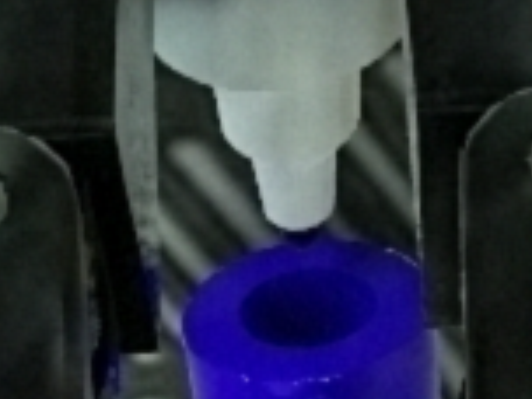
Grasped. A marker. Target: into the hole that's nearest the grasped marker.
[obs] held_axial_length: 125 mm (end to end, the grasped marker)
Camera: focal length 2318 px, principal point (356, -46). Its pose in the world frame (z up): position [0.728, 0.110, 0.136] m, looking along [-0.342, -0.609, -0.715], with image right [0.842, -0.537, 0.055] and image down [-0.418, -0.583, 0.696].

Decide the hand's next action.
Tilt the marker's rear end 13 degrees further from the camera, pivoting on its leading end. Shift the marker 0.0037 m nearer to the camera. Then push it straight in.

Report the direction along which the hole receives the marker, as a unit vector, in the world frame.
[-0.49, -0.87, 0.05]

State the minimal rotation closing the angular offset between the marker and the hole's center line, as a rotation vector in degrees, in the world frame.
[-12, 7, 1]

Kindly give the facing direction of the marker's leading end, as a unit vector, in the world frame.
[-0.49, -0.85, -0.19]

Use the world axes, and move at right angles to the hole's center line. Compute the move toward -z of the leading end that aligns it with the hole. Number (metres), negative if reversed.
-0.0037
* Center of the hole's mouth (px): (308, 308)
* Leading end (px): (303, 248)
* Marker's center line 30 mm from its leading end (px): (284, 68)
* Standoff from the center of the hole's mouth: 0.0039 m
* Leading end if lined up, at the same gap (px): (304, 280)
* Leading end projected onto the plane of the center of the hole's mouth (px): (306, 276)
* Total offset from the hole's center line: 0.0037 m
